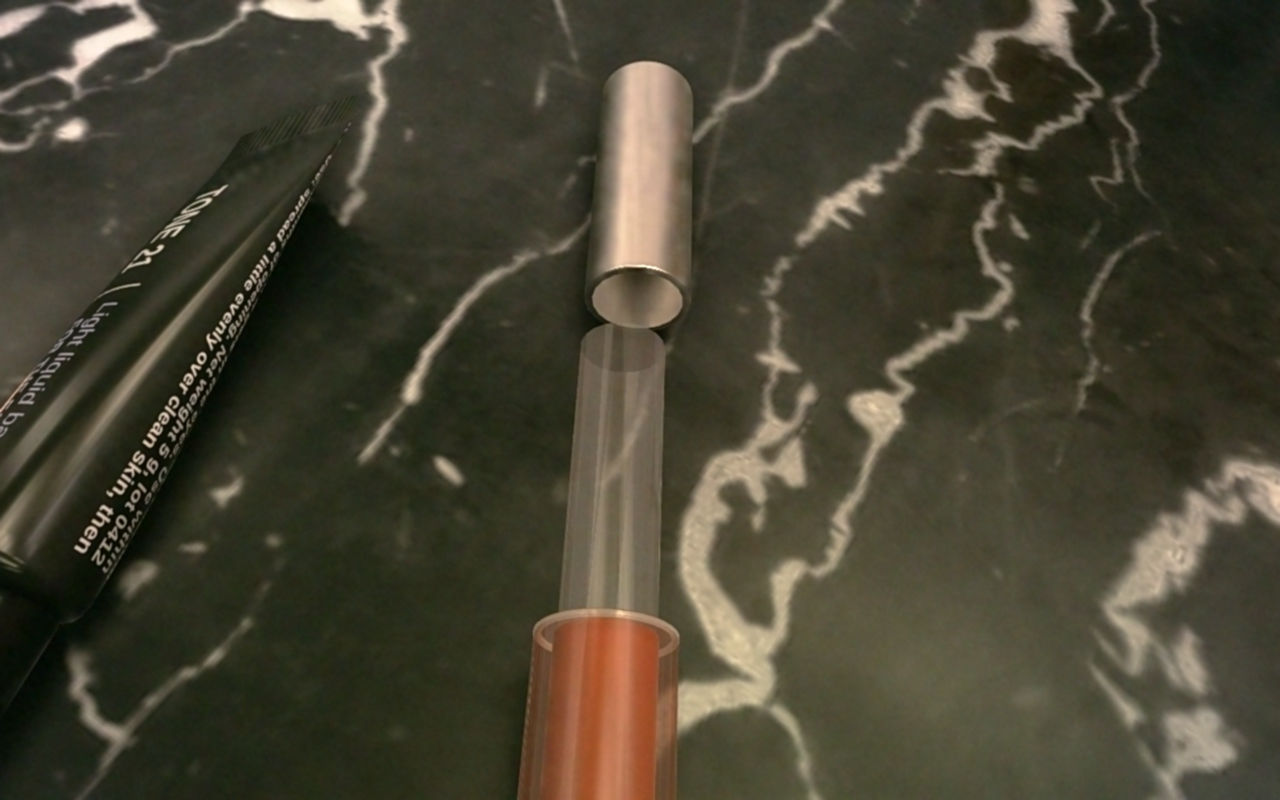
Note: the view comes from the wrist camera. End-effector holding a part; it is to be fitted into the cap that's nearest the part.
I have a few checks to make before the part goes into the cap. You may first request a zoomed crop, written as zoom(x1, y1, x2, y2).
zoom(460, 120, 900, 560)
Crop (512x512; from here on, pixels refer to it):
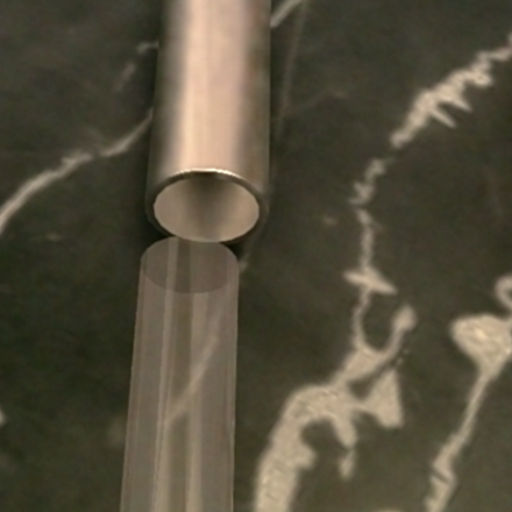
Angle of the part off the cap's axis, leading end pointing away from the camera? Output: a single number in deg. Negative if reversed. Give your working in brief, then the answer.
If it were straight, the part would be seen about 55° from end-on
It's seen about 54° from end-on
Its tail end leans 55 - 54 = 1° closer to the camera, so its leading end points farther from the camera
Answer: 1
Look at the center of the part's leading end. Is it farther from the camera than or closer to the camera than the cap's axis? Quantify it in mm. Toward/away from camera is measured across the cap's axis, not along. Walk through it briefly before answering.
Leading end at [189, 265], cap at [206, 210]
Gap along the axis ≈ 9.0 mm
Pushed straight in, it lands at [193, 199]
Its miss has a component of 10.9 px closer to the camera
Scale that way ≈ 5.54 px/mm
Offset = 10.9 / 5.54 = 2.0 mm
Answer: Closer, 2.0 mm
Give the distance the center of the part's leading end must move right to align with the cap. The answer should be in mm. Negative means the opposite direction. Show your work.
Leading end at [189, 265], cap at [206, 210]
Gap along the axis ≈ 9.0 mm
Pushed straight in, it lands at [193, 199]
Its miss has a component of 13.7 px left
Scale that way ≈ 8.91 px/mm
Offset = 13.7 / 8.91 = 1.5 mm
Answer: 1.5
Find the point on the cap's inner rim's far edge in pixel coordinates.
[204, 242]
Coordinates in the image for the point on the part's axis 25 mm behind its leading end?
[177, 478]
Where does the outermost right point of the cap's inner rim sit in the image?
[259, 213]
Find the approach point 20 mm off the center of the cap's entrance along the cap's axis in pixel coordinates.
[198, 364]
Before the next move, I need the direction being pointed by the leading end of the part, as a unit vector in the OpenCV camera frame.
[0.04, -0.84, 0.54]
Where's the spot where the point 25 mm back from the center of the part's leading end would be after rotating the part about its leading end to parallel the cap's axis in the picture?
[177, 480]
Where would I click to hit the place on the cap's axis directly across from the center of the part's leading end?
[203, 276]
